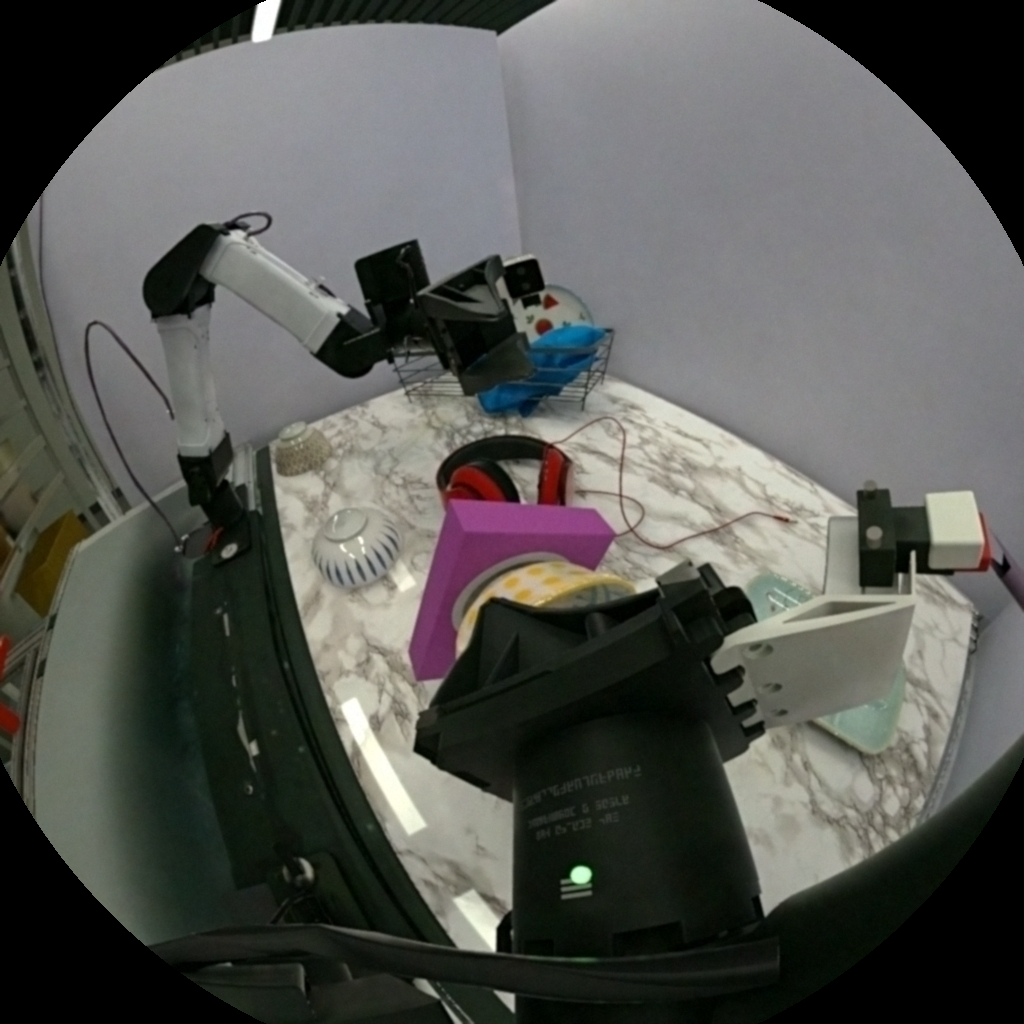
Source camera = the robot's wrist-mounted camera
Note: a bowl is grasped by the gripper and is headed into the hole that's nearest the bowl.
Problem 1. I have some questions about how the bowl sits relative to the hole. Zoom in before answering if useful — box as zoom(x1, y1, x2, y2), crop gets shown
zoom(420, 500, 620, 700)
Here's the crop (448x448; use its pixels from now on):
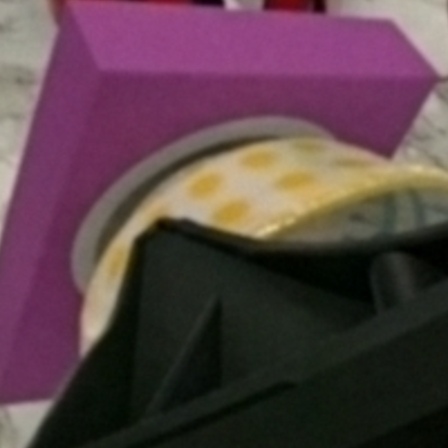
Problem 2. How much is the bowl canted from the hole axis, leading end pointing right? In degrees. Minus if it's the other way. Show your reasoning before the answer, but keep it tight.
Leading end at [204, 220]
10 mm back along its center line: [220, 244]
If it were straight, that would be at [218, 246]
The difference has a component of 3.4 px right
At about 3.53 px/mm, that's 3.4 / 3.53 = 1.0 mm
Its tail end leans asin(1.0 / 10) = 6° that way, so its leading end points left
Answer: -6
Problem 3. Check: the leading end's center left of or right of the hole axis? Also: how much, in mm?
1.7 mm left
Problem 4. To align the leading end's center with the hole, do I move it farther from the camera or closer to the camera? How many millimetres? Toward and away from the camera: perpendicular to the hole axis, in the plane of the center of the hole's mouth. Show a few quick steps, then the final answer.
Leading end at [204, 220], hole at [215, 228]
Gap along the axis ≈ 4.2 mm
Pushed straight in, it lands at [199, 210]
Its miss has a component of 23.6 px closer to the camera
Scale that way ≈ 1.88 px/mm
Offset = 23.6 / 1.88 = 12.6 mm
Answer: 12.6 mm farther
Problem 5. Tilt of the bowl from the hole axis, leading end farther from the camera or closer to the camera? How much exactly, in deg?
1 degree farther
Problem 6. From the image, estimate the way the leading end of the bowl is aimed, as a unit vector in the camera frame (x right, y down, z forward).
[-0.46, -0.54, 0.70]
